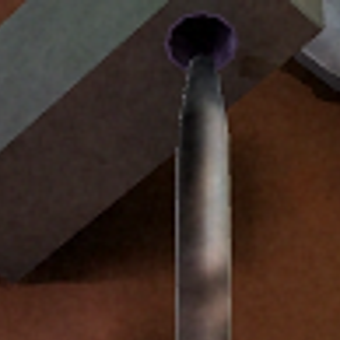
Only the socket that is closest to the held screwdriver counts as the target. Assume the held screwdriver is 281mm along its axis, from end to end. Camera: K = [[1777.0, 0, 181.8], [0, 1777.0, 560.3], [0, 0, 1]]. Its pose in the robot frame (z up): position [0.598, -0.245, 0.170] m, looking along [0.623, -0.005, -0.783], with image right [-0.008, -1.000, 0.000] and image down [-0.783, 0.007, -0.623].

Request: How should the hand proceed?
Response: Tilt the held screwdriver's tail end 5.2° towards the camera, pivoting on its leading end. Then slide it straight in.
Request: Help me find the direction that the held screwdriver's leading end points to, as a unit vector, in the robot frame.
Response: [1.00, 0.01, 0.09]
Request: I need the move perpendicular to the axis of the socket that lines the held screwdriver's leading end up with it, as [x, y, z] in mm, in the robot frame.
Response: [0.0, 0.1, 0.4]
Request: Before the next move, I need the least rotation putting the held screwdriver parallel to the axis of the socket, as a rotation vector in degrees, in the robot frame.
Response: [0, 5, -1]
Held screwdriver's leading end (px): (202, 64)
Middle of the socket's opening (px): (201, 43)
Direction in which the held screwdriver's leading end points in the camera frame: [-0.02, -0.84, 0.55]
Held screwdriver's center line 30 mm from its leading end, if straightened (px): (206, 229)
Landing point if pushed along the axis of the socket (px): (201, 45)
